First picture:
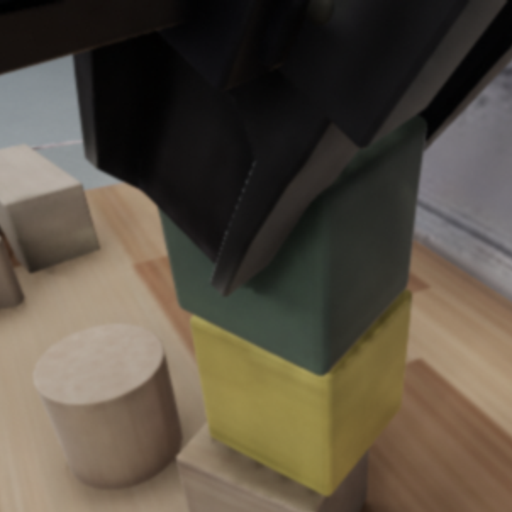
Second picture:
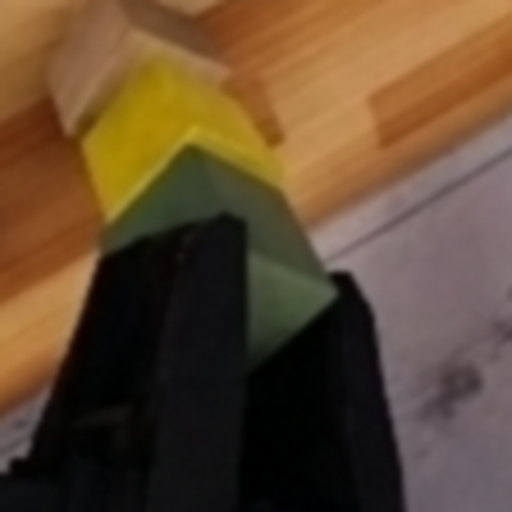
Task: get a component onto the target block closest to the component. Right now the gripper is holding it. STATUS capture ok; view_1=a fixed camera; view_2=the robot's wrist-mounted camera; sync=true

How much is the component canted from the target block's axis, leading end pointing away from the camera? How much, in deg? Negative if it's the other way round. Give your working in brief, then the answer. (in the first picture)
If it were straight, the component would be seen about 57° from end-on
It's seen about 53° from end-on
Its tail end leans 57 - 53 = 4° nearer to the camera, so its leading end points further from the camera
Answer: +4

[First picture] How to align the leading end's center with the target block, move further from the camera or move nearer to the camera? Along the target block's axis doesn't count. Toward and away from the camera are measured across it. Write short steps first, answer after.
The first picture: leading end at [296, 295], target block at [304, 302]
The second picture: leading end at [191, 213], target block at [202, 202]
Let g be the gap along the axis, d the offset away from the first picture's camera, and s the offset to the right in the first picture
s ≈ -1.2 mm
In the first picture it looks 1.1 mm out along the axis: 0.83 g + 0.55 d = 1.1
In the second picture it looks -2.8 mm across the axis (right is positive): 0.91 d - 0.42 s = -2.8
Solving: g = 3.7 mm, d = -3.6 mm
Answer: further

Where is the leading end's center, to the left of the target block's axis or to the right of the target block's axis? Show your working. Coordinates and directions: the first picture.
Leading end at [296, 295], target block at [304, 302]
Gap along the axis ≈ 3.7 mm
Pushed straight on, it lands at [297, 314]
Its miss has a component of 7.2 px to the left
Scale that way ≈ 5.97 px/mm
Offset = 7.2 / 5.97 = 1.2 mm
Answer: left
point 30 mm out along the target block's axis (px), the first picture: [296, 121]
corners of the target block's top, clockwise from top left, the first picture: [185, 316], [285, 247], [415, 288], [329, 377]
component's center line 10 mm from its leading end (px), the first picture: [295, 242]
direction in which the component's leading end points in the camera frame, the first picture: [-0.02, 0.75, 0.67]
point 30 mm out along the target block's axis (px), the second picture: [261, 315]
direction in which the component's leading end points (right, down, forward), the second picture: [-0.31, -0.58, 0.76]
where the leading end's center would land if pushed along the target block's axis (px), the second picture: [185, 201]

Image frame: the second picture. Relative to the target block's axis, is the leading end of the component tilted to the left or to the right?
right
